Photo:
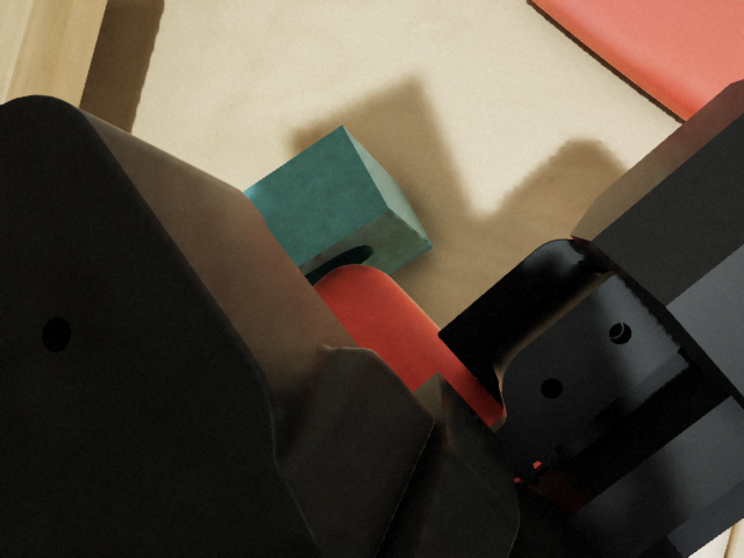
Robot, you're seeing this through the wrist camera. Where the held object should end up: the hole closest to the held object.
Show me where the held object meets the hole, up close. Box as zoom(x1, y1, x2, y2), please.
zoom(200, 190, 440, 430)
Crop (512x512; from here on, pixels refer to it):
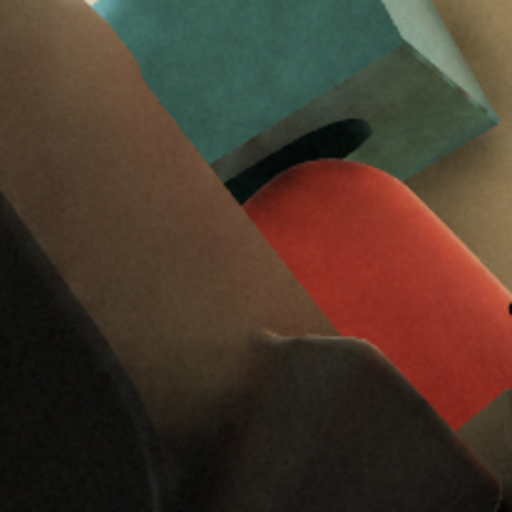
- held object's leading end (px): (269, 195)
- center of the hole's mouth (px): (268, 182)
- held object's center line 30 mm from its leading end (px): (384, 347)
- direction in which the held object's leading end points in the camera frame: [-0.58, -0.73, 0.35]
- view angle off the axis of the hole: 73.1°
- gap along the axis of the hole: 2.6 mm
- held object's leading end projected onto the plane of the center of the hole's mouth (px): (262, 180)
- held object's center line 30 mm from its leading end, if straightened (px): (358, 369)
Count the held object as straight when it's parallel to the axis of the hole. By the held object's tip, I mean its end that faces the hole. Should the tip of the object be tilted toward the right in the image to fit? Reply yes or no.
yes
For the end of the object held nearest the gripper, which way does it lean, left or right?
right
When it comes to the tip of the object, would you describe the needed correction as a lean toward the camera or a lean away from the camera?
Toward
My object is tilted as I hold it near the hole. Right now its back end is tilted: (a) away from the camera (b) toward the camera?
b
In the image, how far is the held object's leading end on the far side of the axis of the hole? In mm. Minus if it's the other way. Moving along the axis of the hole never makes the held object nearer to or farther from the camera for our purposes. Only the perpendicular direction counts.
-2.0
